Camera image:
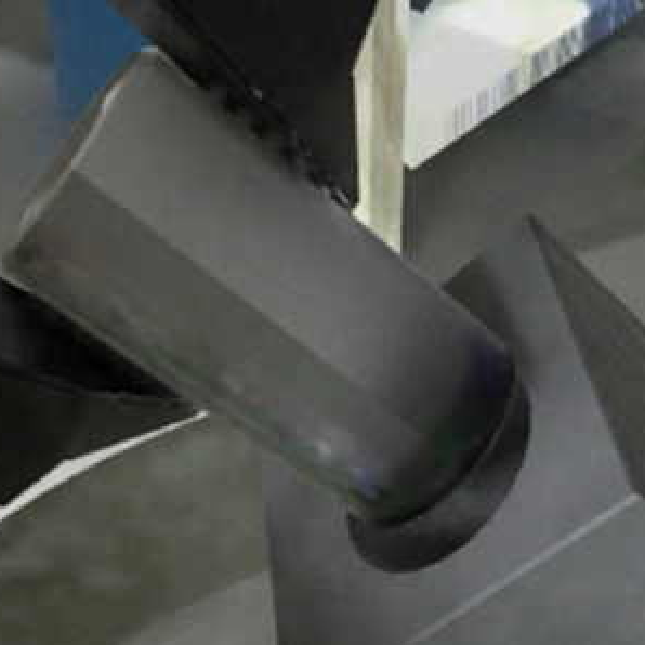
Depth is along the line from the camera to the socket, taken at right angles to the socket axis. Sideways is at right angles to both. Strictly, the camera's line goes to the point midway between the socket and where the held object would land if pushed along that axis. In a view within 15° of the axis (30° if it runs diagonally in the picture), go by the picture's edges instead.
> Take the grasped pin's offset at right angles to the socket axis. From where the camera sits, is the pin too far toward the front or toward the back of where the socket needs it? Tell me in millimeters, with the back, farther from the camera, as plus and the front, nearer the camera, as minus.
-1.2 mm
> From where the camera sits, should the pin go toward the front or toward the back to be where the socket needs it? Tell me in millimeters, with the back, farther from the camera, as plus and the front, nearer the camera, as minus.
+1.2 mm
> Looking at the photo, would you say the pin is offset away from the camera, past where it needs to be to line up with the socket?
No
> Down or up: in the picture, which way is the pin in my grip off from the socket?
up
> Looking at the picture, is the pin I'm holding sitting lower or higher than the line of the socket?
higher
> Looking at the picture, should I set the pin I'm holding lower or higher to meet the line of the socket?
lower
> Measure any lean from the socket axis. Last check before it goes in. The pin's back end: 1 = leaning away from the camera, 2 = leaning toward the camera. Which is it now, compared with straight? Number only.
1
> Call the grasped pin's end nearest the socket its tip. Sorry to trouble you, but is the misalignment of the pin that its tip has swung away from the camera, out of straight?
No
